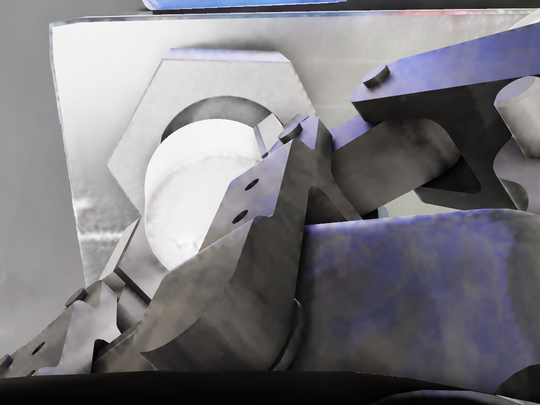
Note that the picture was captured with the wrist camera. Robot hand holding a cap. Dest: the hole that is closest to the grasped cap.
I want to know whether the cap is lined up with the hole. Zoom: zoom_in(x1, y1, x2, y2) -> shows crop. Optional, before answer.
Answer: zoom_in(50, 0, 370, 320)
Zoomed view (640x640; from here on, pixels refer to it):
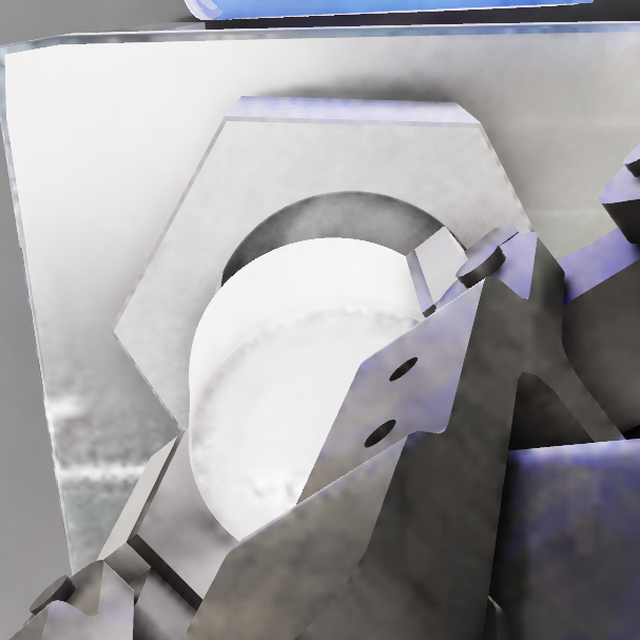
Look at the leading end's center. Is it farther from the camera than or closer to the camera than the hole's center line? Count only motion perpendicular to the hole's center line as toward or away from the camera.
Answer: farther
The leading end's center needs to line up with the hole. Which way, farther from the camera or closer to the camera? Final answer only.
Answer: closer
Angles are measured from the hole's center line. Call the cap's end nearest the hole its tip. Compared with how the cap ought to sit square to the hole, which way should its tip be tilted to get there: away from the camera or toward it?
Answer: Away from the camera
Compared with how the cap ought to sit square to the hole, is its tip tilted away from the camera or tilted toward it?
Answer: Toward it
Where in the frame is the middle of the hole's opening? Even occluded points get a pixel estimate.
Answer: (353, 332)
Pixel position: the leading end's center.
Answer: (332, 371)
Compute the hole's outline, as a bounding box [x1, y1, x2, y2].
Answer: [211, 190, 491, 459]
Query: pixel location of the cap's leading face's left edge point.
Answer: (189, 381)
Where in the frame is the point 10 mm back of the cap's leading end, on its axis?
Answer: (337, 402)
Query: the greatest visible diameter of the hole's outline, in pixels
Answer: 280 px
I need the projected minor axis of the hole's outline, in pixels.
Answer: 267 px
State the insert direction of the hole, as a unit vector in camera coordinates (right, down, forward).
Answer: [-0.10, -0.37, 0.92]
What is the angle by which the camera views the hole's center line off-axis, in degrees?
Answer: 18 degrees
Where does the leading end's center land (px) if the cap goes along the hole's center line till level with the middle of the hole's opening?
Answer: (332, 360)
